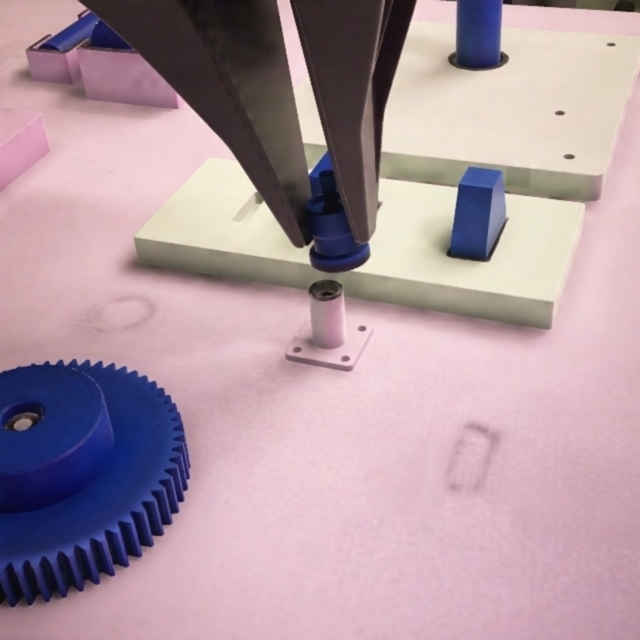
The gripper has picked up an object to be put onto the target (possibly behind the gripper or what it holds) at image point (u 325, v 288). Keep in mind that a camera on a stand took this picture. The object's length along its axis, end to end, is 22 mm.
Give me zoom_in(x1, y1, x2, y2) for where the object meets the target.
zoom_in(250, 110, 470, 330)
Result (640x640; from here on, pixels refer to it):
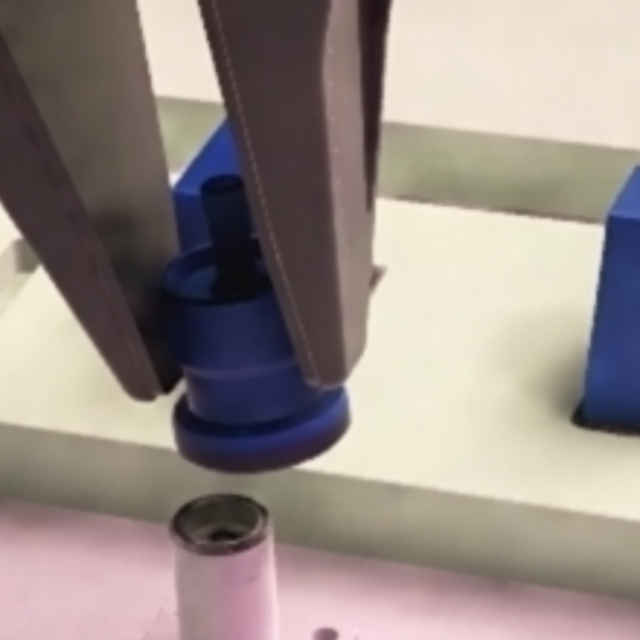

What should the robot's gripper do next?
Tilt the object's top 5 deg to the right and 8 deg toward the viewer, pivoting on its lower end. Shift the object 4.0 mm to the left and 2.2 mm toward the viewer. Then slide it straight on.

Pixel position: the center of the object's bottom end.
[264, 435]

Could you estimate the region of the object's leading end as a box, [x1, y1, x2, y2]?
[176, 395, 352, 477]

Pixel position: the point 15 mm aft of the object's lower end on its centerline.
[235, 264]

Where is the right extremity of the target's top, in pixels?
[272, 516]

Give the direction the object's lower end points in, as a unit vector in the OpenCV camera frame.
[0.16, 0.86, 0.48]

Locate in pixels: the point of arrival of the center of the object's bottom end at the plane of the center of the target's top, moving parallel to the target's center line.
[268, 501]
